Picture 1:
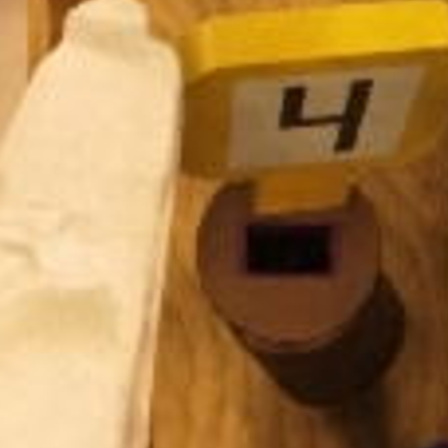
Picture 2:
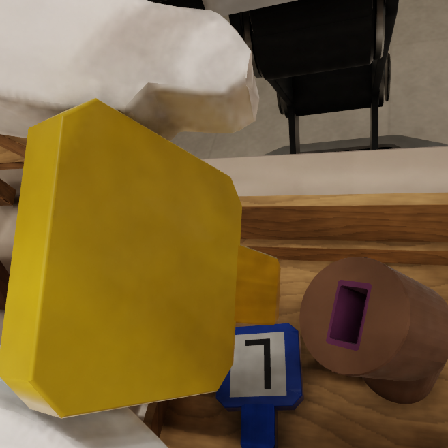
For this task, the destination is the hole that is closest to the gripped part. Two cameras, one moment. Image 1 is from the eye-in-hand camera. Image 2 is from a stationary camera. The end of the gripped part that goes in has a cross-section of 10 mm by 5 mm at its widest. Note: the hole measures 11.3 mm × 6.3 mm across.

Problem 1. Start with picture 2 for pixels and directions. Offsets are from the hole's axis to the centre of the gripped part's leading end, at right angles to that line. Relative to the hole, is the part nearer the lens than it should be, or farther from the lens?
Nearer
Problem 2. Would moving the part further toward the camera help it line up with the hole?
No
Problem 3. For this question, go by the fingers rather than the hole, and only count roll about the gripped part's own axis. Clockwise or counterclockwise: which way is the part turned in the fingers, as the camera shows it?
counterclockwise
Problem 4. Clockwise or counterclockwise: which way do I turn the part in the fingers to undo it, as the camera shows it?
clockwise
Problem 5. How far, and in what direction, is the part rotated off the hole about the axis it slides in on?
9 degrees counterclockwise
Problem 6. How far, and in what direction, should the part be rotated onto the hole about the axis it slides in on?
9 degrees clockwise
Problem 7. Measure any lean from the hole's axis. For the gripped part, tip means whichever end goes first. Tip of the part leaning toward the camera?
No
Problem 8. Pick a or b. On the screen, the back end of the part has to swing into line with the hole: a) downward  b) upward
b
